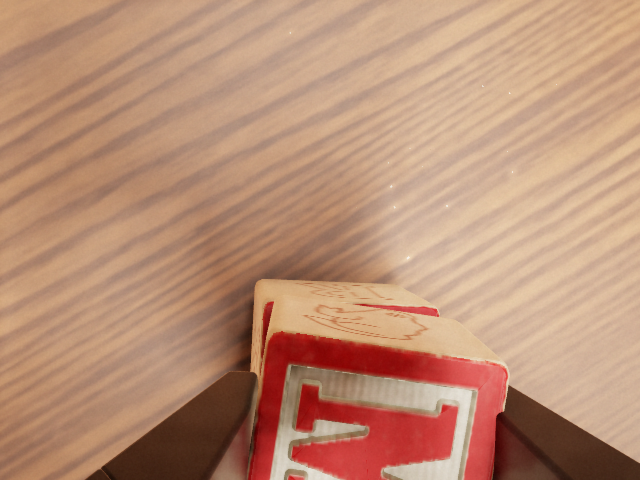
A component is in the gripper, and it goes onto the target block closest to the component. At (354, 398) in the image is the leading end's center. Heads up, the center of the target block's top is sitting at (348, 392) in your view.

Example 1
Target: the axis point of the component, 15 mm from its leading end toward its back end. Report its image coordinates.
(362, 427)

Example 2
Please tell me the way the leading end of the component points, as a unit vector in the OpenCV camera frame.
[-0.03, -0.07, 1.00]

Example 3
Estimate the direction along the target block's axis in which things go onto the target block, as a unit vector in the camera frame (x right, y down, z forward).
[-0.13, -0.06, 0.99]

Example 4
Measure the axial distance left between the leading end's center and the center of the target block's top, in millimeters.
4.6

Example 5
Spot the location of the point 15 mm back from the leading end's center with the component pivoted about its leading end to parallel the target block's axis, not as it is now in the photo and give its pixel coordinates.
(372, 426)

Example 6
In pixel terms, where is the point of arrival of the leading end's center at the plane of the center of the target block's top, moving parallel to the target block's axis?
(349, 390)

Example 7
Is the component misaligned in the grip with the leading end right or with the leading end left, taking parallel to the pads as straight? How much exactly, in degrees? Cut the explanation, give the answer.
0°

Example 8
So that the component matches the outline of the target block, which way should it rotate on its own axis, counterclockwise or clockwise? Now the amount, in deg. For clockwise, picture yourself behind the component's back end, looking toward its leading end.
5° counterclockwise

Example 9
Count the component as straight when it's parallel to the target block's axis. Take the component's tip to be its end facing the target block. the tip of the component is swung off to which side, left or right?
right

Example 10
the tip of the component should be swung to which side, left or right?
left

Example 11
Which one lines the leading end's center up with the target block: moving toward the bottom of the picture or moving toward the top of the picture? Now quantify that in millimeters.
0.2 mm down

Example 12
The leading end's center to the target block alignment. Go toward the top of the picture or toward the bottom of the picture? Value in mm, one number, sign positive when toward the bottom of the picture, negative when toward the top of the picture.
0.2

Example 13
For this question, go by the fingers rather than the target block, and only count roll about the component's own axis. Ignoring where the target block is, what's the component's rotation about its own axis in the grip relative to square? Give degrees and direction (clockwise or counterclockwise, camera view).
6° clockwise

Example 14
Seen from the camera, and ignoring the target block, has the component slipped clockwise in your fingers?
Yes
